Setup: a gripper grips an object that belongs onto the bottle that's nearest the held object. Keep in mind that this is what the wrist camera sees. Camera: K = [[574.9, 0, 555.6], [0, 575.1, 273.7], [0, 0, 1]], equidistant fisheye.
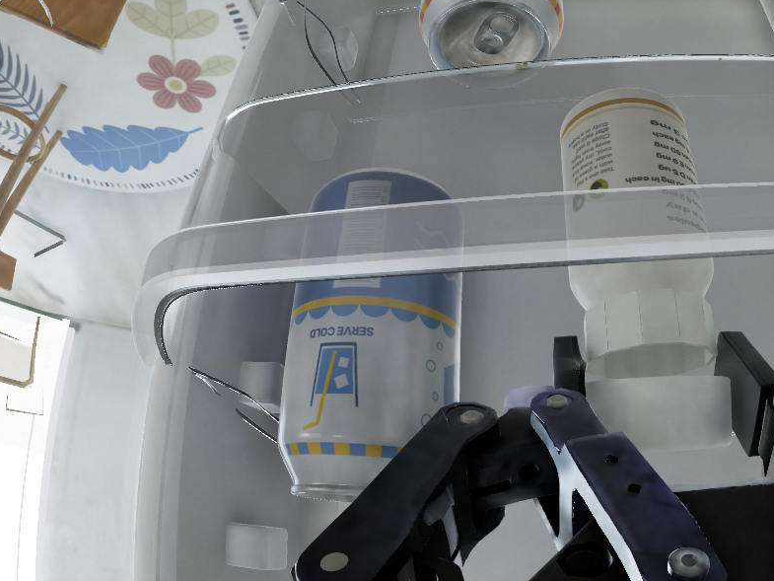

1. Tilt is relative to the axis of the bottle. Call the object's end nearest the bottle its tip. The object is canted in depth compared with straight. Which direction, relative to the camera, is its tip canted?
Toward the camera

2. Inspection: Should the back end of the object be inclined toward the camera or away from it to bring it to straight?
The back end should be inclined 9.4° toward the camera.

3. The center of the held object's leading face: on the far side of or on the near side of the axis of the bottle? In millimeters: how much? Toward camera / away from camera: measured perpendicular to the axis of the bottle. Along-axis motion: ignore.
near side, 0.6 mm

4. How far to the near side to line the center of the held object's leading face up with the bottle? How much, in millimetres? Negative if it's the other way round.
-0.6

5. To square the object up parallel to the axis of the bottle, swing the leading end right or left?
left

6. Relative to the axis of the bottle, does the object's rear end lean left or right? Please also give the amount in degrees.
left, 3.0°
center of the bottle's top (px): [651, 364]
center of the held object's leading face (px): [652, 383]
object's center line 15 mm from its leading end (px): [653, 436]
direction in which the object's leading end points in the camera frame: [-0.01, -0.96, 0.27]
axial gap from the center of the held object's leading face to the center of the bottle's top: 5.7 mm
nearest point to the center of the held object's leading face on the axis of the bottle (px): [653, 383]
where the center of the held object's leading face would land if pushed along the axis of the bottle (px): [650, 363]
